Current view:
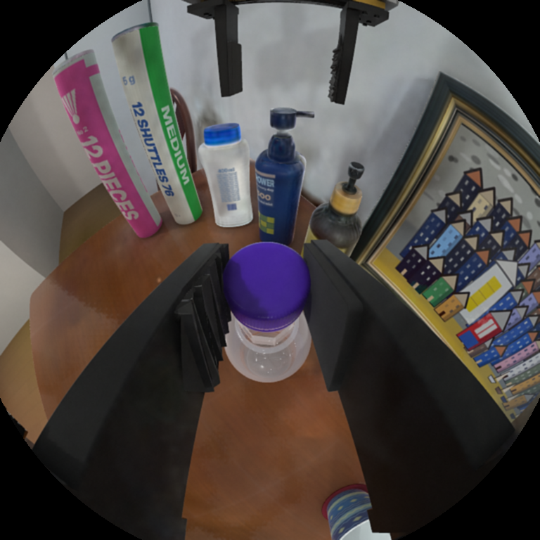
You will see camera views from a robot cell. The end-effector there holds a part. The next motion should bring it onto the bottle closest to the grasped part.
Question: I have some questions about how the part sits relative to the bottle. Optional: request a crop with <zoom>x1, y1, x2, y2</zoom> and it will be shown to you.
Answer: <zoom>230, 250, 350, 370</zoom>
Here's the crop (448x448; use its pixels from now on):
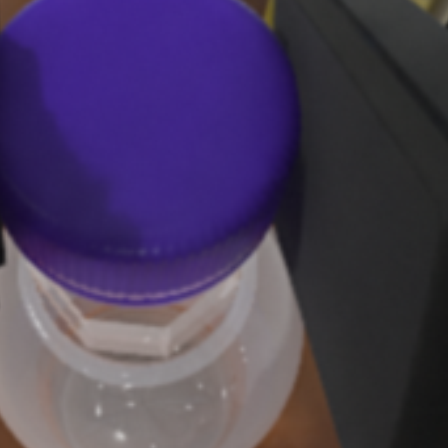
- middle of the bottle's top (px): [135, 232]
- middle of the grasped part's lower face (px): [137, 172]
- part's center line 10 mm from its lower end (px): [137, 127]
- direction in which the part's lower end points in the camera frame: [-0.01, 0.53, 0.85]
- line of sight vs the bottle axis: 18°
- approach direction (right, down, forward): [-0.01, 0.49, 0.87]
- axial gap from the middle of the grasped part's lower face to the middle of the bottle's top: 5 mm
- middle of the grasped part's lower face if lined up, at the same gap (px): [134, 217]
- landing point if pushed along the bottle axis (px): [137, 188]
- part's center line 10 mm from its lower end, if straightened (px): [136, 131]

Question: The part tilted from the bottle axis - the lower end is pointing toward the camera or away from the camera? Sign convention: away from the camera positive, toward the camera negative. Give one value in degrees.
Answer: -3

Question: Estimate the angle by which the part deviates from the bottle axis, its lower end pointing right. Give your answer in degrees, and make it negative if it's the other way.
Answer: 0

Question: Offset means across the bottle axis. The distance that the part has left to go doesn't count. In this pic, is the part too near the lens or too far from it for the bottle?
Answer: Too far

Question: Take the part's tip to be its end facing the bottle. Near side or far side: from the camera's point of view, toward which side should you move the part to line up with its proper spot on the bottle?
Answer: Near side

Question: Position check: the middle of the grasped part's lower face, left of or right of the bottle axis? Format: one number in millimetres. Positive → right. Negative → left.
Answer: 0

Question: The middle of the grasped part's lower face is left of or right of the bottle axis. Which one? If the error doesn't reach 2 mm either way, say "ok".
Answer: ok
